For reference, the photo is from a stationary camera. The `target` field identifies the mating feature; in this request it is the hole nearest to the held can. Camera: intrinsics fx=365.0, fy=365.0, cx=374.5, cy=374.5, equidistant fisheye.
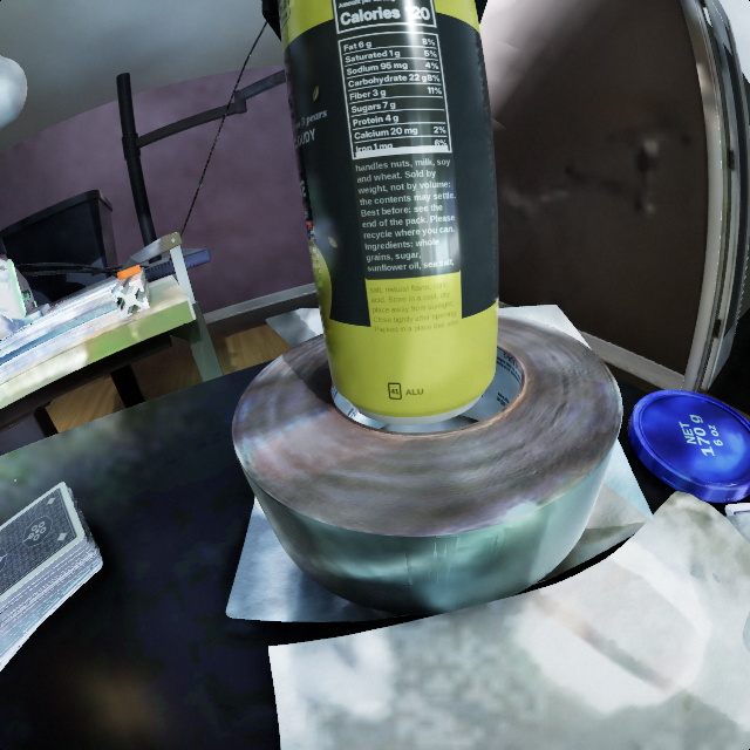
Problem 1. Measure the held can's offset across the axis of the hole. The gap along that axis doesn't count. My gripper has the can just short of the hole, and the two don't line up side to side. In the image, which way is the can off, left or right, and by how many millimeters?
Left, 4.4 mm

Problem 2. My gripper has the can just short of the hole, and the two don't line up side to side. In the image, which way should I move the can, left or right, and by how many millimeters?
Right, 4.4 mm

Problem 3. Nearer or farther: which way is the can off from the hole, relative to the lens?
Nearer

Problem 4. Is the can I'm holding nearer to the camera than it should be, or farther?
It's nearer than it should be.

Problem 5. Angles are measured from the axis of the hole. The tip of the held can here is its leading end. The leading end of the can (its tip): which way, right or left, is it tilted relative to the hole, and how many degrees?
Left, 2°

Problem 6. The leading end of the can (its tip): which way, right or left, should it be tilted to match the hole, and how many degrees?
Right, 2°
